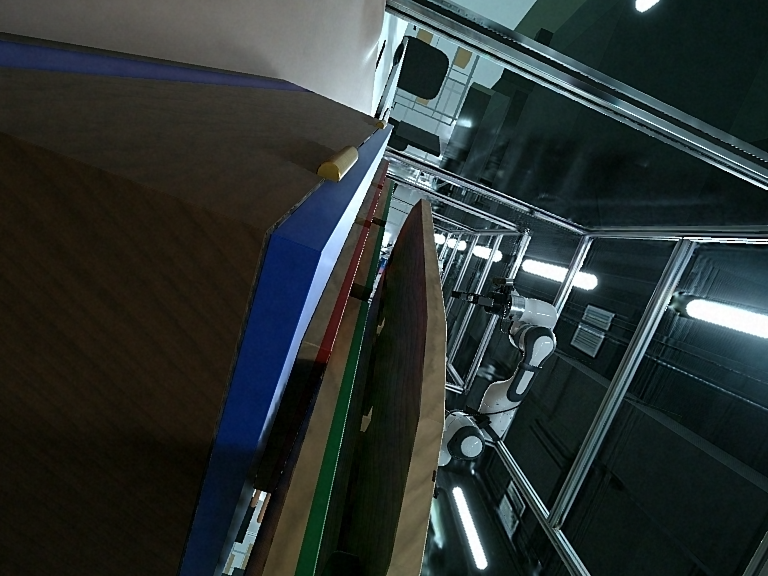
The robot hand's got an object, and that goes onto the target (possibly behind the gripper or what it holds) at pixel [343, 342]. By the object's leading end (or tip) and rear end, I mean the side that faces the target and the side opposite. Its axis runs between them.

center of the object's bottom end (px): (374, 355)
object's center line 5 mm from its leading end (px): (383, 359)
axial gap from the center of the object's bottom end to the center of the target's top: 18 mm
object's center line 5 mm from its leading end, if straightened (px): (383, 359)
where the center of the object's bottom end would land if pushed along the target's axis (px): (342, 344)
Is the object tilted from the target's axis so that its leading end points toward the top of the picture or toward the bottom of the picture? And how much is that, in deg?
1° up
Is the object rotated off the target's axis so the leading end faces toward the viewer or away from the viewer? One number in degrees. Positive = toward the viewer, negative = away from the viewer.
0
